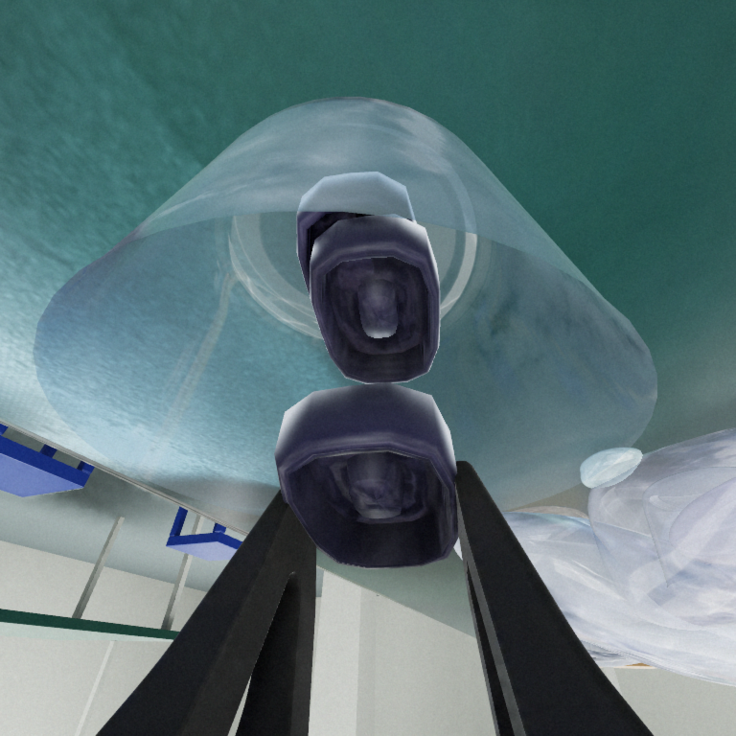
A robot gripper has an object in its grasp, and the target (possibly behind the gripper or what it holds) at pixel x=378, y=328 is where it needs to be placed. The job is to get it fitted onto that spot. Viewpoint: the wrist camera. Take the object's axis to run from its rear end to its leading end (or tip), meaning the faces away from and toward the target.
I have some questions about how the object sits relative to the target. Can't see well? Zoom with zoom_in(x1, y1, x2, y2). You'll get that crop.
zoom_in(190, 130, 640, 580)
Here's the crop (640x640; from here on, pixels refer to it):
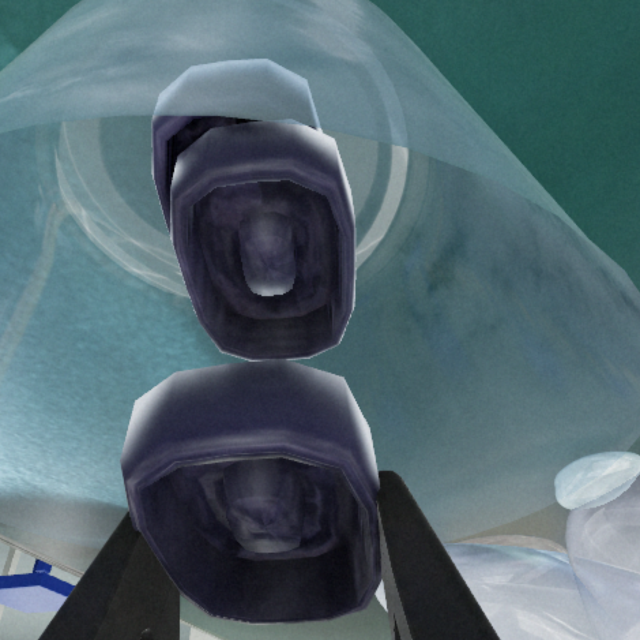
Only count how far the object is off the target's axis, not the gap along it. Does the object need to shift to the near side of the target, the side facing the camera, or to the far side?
near
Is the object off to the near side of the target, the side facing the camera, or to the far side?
far
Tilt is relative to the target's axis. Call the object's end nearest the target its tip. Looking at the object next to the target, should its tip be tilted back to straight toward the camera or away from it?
Its tip should be tilted back toward the camera.
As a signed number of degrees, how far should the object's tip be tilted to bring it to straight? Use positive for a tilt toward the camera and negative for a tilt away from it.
+9°
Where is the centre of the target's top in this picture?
(268, 282)
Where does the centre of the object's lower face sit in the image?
(265, 471)
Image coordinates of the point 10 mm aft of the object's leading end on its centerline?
(264, 533)
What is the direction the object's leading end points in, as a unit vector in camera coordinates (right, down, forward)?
[0.02, -0.66, 0.75]
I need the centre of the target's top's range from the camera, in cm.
9.6 cm
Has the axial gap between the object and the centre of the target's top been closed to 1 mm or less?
No
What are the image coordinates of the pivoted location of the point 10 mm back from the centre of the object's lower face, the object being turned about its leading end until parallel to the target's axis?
(264, 538)
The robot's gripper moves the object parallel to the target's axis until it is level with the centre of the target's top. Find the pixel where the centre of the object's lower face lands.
(268, 308)
